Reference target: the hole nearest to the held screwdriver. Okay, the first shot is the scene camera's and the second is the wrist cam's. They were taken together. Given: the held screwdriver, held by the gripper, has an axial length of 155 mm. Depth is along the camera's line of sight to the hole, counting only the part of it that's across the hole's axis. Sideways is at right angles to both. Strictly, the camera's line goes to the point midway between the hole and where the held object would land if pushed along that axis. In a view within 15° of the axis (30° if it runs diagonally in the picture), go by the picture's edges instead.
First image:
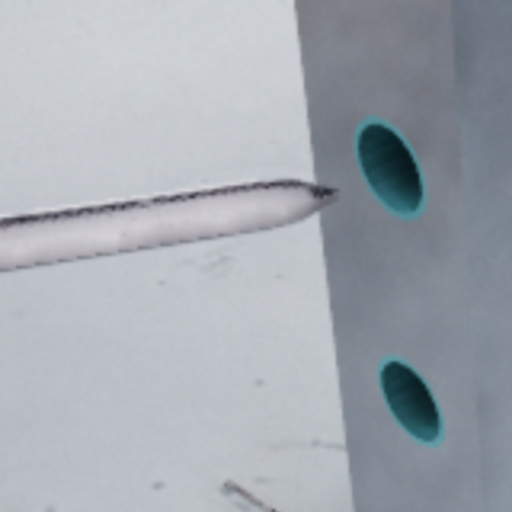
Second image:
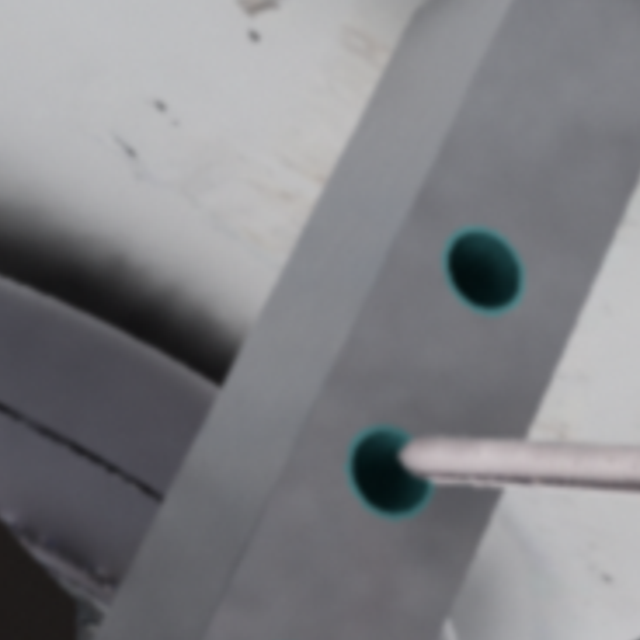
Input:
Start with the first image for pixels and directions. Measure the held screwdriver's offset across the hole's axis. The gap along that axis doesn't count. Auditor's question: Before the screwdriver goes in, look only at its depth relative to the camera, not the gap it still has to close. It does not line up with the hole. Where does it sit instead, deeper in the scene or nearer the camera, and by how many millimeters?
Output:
Nearer the camera, 2.3 mm
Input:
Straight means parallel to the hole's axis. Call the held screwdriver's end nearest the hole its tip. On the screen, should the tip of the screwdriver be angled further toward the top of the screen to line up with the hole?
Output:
Yes
